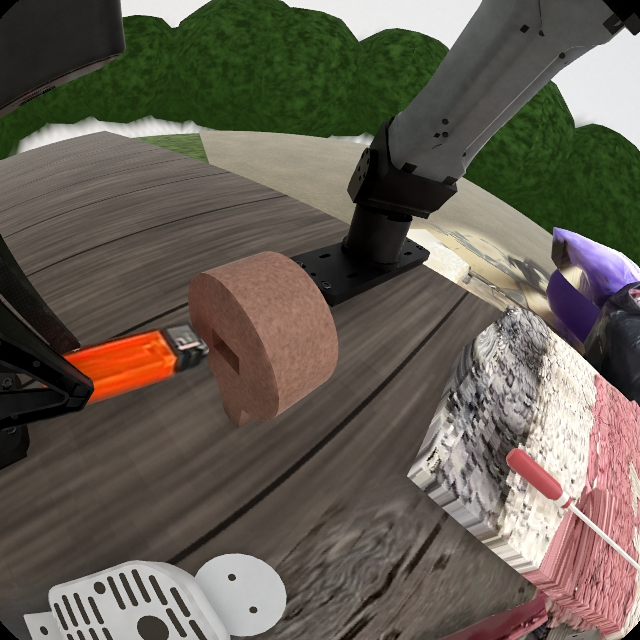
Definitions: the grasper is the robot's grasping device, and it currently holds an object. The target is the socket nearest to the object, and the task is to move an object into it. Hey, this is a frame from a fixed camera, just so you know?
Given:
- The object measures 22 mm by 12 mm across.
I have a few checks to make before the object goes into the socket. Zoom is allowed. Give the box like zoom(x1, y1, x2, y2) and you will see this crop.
zoom(60, 260, 280, 480)
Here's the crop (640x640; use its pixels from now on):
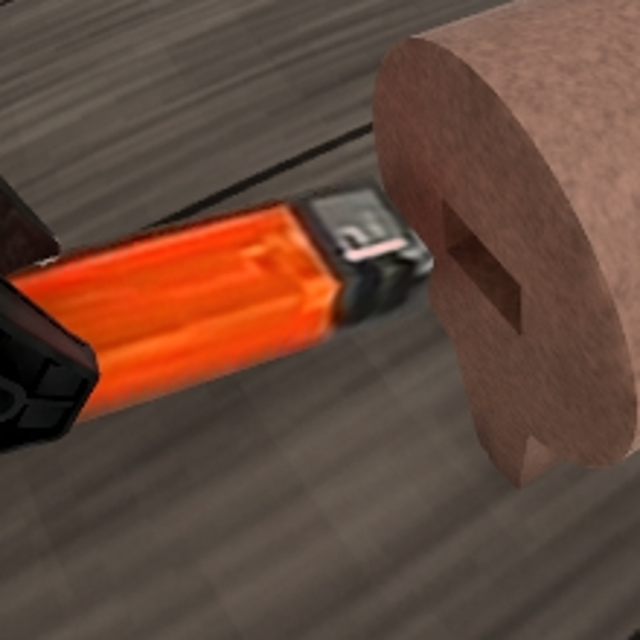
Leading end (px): [397, 241]
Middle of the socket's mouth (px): [480, 266]
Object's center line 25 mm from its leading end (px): [263, 278]
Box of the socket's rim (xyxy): [441, 196, 522, 338]
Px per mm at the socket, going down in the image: 6.3
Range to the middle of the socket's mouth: 14.3 cm
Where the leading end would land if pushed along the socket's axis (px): [431, 224]
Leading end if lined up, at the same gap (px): [444, 285]
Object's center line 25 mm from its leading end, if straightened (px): [268, 305]

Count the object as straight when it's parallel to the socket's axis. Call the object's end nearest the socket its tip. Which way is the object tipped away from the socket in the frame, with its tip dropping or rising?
dropping

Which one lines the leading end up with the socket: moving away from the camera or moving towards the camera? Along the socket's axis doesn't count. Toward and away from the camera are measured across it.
Towards

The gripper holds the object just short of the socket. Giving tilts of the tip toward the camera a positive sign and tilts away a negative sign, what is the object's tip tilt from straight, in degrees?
-9.9°
